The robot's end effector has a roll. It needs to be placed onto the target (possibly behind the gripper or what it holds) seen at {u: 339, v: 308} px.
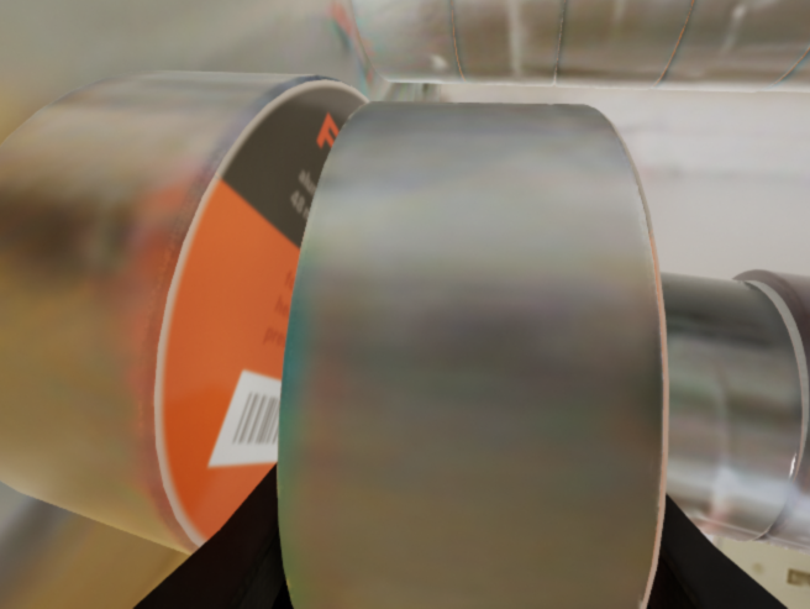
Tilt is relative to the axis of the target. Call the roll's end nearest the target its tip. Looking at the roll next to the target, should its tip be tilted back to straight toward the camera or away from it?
Its tip should be tilted back away from the camera.

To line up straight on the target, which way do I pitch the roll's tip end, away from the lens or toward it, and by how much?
Away from the lens, 8°

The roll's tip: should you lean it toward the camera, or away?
away

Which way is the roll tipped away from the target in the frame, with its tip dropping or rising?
dropping

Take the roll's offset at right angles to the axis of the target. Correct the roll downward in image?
No

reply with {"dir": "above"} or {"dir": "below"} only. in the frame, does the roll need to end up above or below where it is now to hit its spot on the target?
{"dir": "above"}

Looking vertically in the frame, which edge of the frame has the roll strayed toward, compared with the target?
The bottom edge
